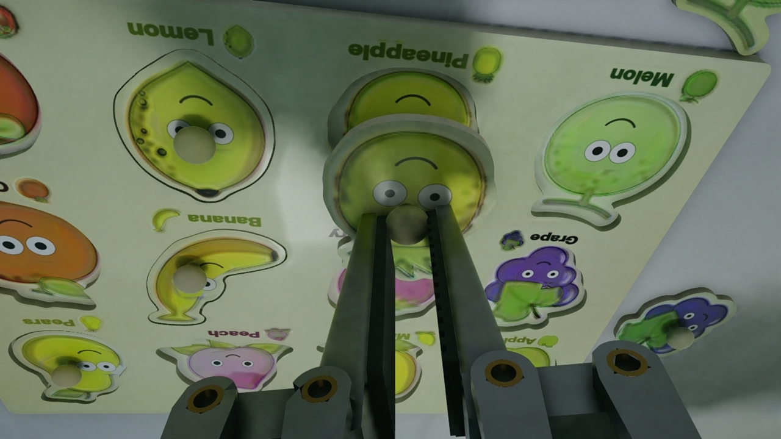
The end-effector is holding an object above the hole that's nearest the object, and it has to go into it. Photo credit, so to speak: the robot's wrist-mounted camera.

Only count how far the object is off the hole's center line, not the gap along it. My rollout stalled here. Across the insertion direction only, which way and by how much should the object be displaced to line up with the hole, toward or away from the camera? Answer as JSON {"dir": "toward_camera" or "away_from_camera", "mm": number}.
{"dir": "away_from_camera", "mm": 2.3}
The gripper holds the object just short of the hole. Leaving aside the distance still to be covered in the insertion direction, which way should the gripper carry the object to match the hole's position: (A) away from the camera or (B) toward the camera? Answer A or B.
A
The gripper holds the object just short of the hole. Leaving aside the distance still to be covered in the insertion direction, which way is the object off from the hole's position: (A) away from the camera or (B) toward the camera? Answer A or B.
B
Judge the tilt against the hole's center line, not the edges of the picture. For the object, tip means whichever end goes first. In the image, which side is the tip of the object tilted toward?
Right
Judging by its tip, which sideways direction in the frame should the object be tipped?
Left
